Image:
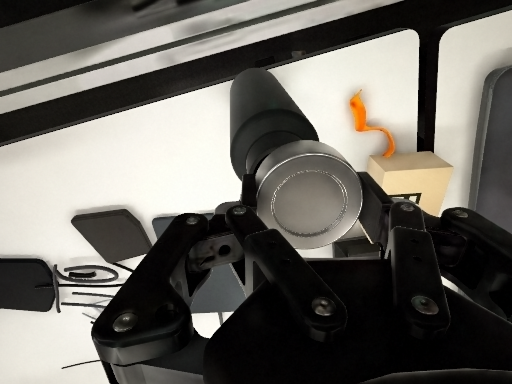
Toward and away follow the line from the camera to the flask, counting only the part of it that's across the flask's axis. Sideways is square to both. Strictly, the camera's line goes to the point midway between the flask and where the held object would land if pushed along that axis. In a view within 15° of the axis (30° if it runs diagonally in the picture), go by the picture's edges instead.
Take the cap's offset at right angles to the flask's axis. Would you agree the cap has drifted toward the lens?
Yes

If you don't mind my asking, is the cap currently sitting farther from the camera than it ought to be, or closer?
closer

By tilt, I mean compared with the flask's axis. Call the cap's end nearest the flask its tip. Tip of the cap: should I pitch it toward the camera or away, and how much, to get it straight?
Toward, 5°

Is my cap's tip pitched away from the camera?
Yes.

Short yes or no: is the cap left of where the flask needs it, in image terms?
No

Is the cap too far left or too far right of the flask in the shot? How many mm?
Right, 8.8 mm

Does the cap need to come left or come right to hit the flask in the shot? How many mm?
Left, 8.8 mm
